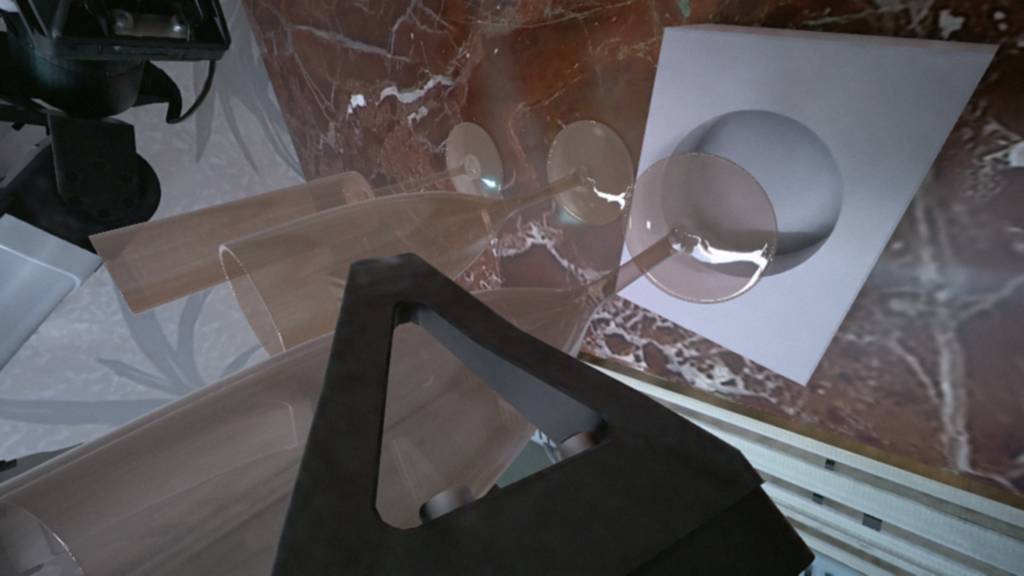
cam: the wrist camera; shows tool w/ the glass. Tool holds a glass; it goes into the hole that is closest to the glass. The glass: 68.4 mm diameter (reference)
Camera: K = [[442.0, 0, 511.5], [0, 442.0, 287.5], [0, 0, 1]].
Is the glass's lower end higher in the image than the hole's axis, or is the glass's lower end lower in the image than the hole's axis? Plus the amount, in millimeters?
Lower, 13 mm

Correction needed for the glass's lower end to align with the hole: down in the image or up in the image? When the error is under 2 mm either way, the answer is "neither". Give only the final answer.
Up

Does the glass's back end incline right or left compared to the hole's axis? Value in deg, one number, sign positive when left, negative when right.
+1

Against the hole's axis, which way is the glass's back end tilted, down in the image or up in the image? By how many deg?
Up, 1 deg

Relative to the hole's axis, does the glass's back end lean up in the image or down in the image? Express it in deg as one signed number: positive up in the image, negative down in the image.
+1
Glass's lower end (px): (692, 231)
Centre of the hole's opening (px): (739, 199)
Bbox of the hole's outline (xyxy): [660, 109, 841, 277]
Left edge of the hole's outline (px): (661, 179)
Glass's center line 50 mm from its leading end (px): (630, 271)
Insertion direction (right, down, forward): [0.70, -0.39, 0.60]
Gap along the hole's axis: 15 mm
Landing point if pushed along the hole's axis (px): (706, 220)
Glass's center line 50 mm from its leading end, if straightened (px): (631, 273)
